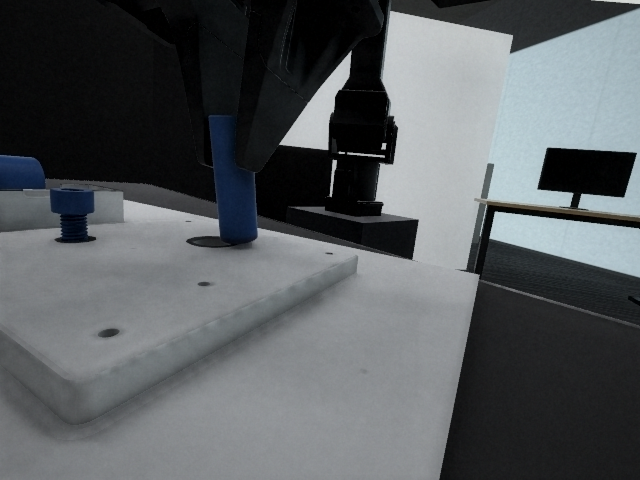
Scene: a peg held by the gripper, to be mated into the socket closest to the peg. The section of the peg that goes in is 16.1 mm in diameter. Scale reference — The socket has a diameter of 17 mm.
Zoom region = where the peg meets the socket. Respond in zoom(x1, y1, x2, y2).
zoom(120, 80, 330, 290)
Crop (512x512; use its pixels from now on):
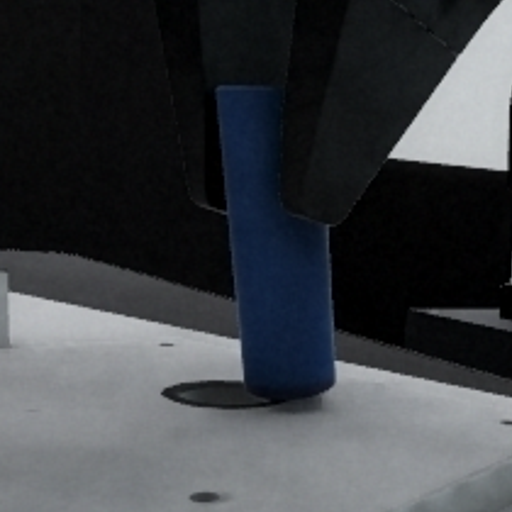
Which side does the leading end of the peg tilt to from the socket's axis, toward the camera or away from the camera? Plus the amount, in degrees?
Away, 7 degrees
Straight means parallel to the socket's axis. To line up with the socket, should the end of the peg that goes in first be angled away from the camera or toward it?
toward
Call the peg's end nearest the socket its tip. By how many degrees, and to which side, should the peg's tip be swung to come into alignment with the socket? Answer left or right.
7 degrees, left
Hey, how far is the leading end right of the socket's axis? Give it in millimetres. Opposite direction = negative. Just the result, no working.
10.8
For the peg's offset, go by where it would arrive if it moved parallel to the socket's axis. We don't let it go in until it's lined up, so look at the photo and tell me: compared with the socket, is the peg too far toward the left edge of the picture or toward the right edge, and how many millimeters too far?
Toward the right edge, 10.8 mm
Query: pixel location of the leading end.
[291, 385]
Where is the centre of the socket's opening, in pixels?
[228, 393]
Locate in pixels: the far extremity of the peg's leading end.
[289, 371]
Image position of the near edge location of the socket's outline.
[225, 404]
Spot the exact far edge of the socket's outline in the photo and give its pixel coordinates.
[230, 383]
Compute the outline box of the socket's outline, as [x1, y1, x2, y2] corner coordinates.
[176, 383, 277, 404]
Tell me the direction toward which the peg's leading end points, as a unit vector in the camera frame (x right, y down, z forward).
[-0.02, 0.94, 0.35]
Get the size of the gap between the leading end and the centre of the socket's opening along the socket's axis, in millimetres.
2.2 mm
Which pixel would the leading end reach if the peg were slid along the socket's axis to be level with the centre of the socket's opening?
[290, 397]
